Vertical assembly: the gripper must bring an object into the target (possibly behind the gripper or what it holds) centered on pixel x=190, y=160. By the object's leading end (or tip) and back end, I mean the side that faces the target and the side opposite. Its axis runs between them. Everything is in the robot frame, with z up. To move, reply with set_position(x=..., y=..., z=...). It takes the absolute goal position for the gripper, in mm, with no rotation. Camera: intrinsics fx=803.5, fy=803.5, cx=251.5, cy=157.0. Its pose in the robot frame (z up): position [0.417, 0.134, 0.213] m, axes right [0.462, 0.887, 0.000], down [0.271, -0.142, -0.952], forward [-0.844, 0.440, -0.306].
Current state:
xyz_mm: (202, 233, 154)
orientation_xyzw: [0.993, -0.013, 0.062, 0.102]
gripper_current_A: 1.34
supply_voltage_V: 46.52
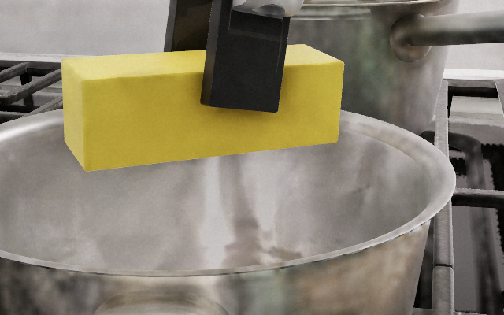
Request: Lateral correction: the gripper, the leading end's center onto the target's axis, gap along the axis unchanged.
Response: set_position(x=208, y=226, z=154)
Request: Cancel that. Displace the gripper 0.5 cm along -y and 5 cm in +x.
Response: set_position(x=252, y=228, z=154)
